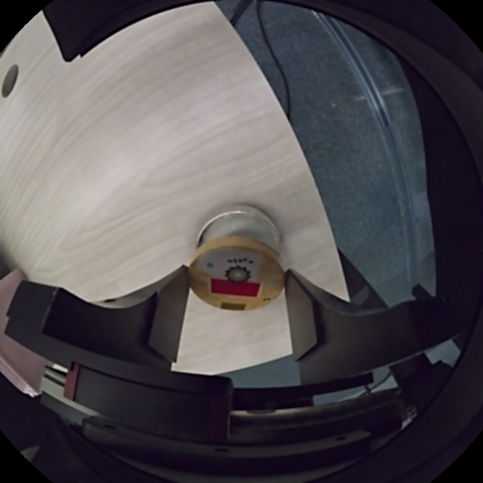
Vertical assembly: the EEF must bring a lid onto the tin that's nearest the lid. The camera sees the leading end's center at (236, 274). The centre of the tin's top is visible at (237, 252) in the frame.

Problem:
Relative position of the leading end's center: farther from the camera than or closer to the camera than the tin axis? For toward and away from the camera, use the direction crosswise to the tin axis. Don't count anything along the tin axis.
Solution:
Farther
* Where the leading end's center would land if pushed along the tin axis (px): (236, 263)
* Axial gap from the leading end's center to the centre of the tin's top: 0.0162 m
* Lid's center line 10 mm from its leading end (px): (235, 285)

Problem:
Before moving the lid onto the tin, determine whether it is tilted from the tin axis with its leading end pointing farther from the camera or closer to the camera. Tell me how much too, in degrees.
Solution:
Closer, 14°

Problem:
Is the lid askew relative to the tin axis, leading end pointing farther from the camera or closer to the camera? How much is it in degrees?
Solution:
Closer, 14°
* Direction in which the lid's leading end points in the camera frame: [0.03, -0.61, 0.79]
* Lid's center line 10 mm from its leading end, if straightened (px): (236, 282)

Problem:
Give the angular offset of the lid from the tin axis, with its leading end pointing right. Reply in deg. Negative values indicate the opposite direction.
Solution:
1

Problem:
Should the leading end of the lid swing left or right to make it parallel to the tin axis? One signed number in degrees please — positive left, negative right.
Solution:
1
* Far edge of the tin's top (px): (236, 287)
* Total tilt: 14°
